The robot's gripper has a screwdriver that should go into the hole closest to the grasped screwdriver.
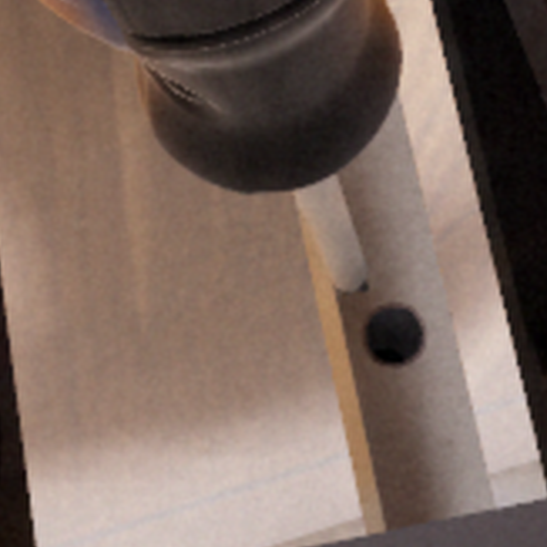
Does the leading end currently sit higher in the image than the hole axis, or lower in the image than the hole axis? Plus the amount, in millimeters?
Higher, 5.5 mm
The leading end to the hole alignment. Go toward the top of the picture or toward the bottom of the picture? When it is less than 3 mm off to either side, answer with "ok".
Down
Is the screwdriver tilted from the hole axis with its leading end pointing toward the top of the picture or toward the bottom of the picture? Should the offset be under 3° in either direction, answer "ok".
ok
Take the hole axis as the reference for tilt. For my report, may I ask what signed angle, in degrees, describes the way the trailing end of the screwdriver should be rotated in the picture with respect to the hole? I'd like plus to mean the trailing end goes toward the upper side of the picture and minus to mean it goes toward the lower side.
+2°
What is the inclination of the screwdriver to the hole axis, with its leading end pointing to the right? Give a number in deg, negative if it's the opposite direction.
+7
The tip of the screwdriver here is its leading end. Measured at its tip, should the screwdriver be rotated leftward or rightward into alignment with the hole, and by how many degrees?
Leftward, 7°
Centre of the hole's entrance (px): x=394, y=334
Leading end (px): x=353, y=286
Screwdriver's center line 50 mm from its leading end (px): x=324, y=207
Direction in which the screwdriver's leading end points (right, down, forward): [0.04, 0.30, 0.95]
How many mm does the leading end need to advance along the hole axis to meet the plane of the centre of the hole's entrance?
Hard to tell from nearly end-on: about 0 to 17 mm. A side view would help.
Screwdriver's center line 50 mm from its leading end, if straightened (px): x=370, y=195
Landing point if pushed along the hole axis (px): x=351, y=301
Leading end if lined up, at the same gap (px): x=398, y=321
